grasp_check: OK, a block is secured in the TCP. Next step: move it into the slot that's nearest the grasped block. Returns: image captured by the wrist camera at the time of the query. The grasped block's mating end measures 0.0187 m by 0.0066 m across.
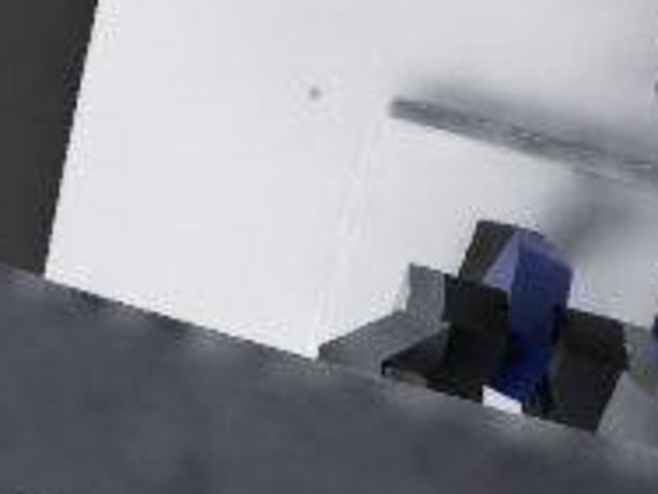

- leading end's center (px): (506, 280)
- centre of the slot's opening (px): (491, 288)
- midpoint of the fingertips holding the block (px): (512, 331)
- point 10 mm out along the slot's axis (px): (494, 317)
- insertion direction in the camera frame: [0.02, -0.36, 0.93]
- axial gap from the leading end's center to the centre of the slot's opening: 6.7 mm
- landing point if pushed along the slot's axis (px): (504, 261)
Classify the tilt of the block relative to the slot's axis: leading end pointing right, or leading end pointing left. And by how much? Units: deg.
right, 1 deg
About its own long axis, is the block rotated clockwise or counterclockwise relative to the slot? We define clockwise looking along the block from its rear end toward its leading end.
clockwise
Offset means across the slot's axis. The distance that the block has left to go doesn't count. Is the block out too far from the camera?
No
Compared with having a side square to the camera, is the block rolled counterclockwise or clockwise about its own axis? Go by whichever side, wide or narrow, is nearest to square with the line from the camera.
clockwise
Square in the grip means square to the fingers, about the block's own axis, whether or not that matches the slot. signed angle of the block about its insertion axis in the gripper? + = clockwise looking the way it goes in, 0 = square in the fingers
+13°
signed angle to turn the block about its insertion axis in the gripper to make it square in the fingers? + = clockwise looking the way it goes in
-13°
